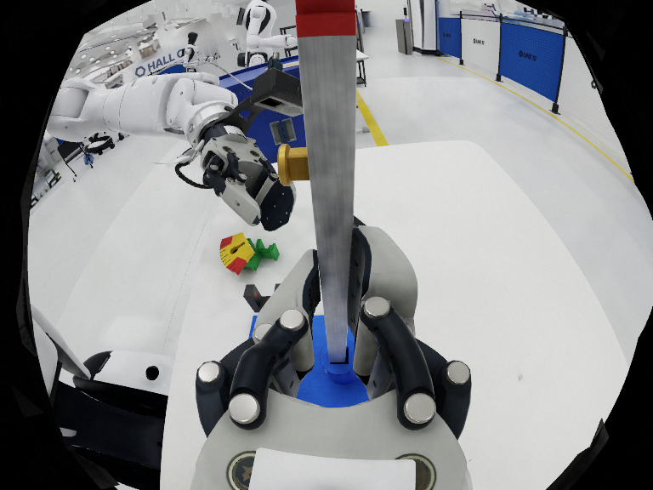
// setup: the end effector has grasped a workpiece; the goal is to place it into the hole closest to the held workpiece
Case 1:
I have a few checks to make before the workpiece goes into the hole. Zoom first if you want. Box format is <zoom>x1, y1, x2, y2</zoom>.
<zoom>280, 300, 380, 400</zoom>
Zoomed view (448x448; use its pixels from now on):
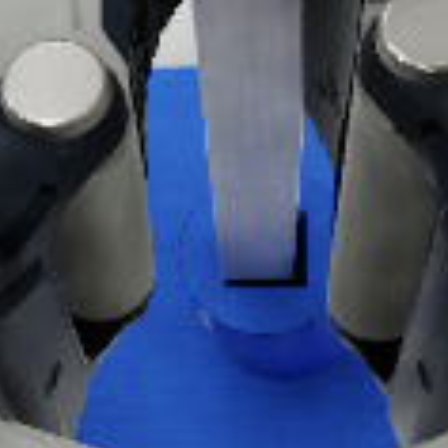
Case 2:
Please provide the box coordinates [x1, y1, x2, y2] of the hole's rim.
[227, 214, 305, 285]
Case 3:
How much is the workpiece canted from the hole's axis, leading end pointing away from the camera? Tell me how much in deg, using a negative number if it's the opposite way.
+4
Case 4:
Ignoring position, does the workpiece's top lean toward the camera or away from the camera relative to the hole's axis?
Toward
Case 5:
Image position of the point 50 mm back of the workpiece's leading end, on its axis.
(254, 152)
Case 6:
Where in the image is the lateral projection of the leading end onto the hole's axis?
(265, 245)
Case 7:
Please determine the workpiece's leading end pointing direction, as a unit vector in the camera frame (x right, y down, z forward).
[0.04, 0.66, 0.75]
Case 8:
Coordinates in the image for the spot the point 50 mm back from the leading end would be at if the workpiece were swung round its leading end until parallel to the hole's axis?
(221, 144)
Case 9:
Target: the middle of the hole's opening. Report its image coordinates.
(266, 249)
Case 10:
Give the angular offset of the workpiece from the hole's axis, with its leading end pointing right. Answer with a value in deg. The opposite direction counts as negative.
-5
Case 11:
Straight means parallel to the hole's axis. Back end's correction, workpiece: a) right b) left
b
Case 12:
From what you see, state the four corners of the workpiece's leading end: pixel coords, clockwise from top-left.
(221, 214), (291, 213), (292, 279), (221, 280)
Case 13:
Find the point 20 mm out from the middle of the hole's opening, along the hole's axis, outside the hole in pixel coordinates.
(255, 214)
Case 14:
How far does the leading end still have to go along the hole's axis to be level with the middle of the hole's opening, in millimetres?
2 mm
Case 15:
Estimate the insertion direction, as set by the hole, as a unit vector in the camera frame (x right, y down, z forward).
[0.15, 0.68, 0.72]
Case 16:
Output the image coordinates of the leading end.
(256, 246)
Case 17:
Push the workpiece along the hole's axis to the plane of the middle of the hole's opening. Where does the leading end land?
(258, 250)
